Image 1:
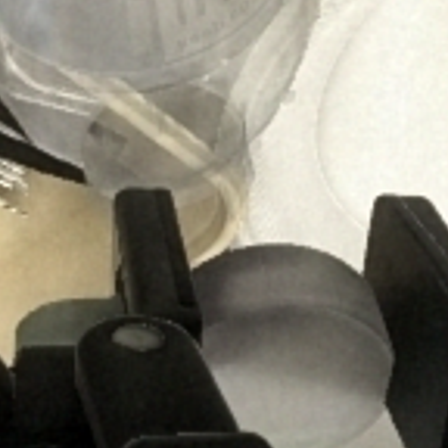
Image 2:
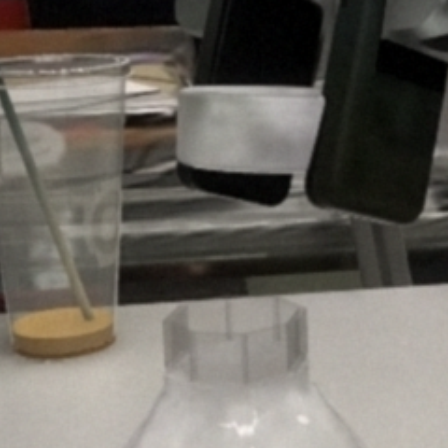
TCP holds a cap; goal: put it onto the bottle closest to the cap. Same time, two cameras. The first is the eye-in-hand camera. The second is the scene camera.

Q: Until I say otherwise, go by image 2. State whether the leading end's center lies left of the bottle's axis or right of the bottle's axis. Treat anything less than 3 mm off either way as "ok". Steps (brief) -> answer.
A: Leading end at (267,163), bottle at (234,313)
Gap along the axis ≈ 26.8 mm
Pushed straight on, it lands at (273,323)
Its miss has a component of 38.2 px right
Scale that way ≈ 6.01 px/mm
Offset = 38.2 / 6.01 = 6.4 mm
Answer: right
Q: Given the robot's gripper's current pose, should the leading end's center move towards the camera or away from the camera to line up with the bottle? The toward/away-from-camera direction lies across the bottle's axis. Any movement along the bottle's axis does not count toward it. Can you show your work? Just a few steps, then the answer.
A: Image 2: leading end at (267,163), bottle at (234,313)
Image 1: leading end at (261,326), bottle at (169,189)
Let g be the gap along the axis, d the offset away from image 2's camera, and s the offset to the right in image 2
s ≈ 6.4 mm
In image 2 it looks 23.8 mm out along the axis: 0.96 g + 0.29 d = 23.8
In image 1 it looks 19.5 mm out along the axis: 0.69 g - 0.58 d - 0.43 s = 19.5
Solving: g = 26.8 mm, d = -6.5 mm
Answer: away
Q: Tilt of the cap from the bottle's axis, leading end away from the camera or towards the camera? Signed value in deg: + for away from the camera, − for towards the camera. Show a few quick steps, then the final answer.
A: Leading end at (267,163)
10 mm back along its center line: (269,102)
If it were straight, that would be at (265,103)
The difference has a component of 0.7 px away from the camera
At about 0.88 px/mm, that's 0.7 / 0.88 = 0.8 mm
Its rear end leans asin(0.8 / 10) = 5° that way, so its leading end points towards the camera
Answer: -5
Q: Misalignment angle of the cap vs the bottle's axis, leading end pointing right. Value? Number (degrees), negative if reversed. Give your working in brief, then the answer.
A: Leading end at (267,163)
10 mm back along its center line: (269,102)
If it were straight, that would be at (265,103)
The difference has a component of 3.8 px right
At about 6.18 px/mm, that's 3.8 / 6.18 = 0.6 mm
Its rear end leans asin(0.6 / 10) = 3° that way, so its leading end points left
Answer: -3
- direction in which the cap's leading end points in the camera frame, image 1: [0.01, -0.64, 0.77]
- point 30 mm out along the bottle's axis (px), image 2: (228,139)
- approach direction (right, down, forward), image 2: [0.02, 0.99, 0.12]
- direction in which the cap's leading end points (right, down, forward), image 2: [-0.03, 1.00, 0.03]
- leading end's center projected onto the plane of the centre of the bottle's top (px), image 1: (232,186)
